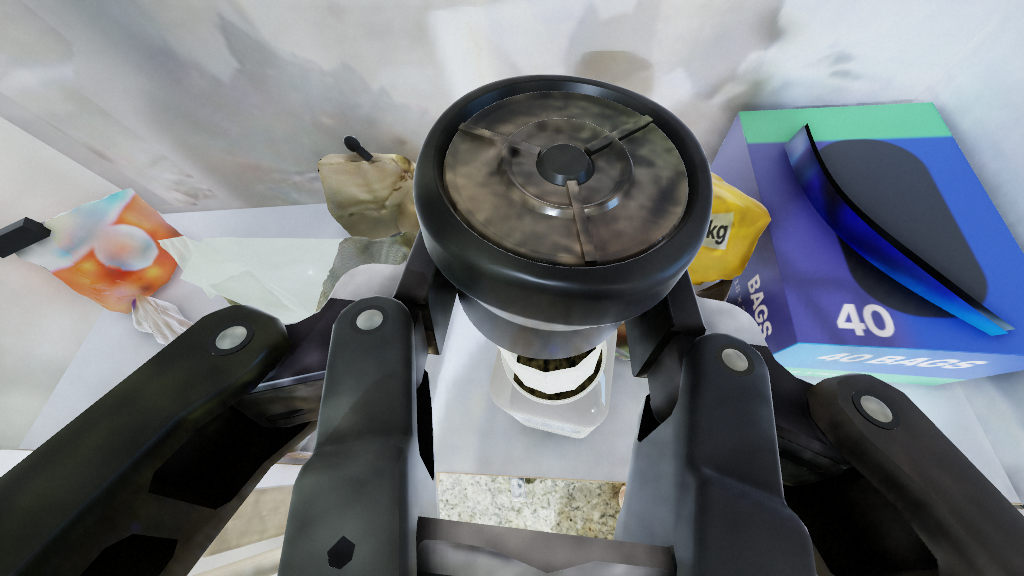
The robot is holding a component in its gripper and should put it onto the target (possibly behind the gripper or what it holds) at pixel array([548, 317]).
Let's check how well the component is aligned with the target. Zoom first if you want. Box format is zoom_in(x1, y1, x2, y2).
zoom_in(370, 120, 700, 450)
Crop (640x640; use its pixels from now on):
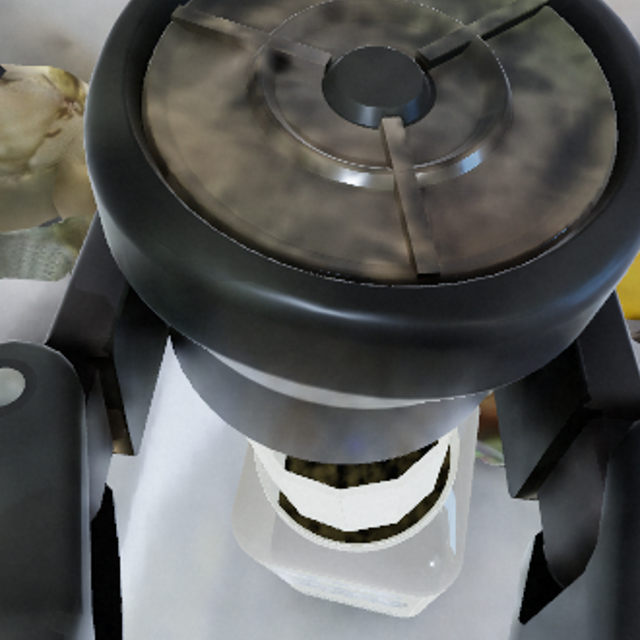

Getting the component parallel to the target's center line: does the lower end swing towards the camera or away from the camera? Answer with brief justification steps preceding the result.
If it were straight, the component would be seen about 29° from end-on
It's seen about 32° from end-on
Its back end leans 32 - 29 = 3° away from the camera, so its lower end points towards the camera
Answer: Away

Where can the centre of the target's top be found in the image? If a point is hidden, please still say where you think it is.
[346, 383]

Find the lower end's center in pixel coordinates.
[336, 300]

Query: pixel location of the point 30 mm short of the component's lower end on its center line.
[367, 144]

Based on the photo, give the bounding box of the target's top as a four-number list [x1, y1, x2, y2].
[235, 285, 459, 494]

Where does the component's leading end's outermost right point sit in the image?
[503, 295]

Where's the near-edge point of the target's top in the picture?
[359, 497]

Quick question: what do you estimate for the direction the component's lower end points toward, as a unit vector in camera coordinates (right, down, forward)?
[-0.02, 0.48, 0.88]

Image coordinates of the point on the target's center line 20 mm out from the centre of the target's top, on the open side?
[341, 336]

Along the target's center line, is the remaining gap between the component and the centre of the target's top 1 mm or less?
No

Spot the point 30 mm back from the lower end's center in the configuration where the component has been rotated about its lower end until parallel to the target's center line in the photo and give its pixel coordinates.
[320, 156]

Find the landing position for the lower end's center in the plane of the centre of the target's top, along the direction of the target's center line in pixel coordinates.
[346, 385]
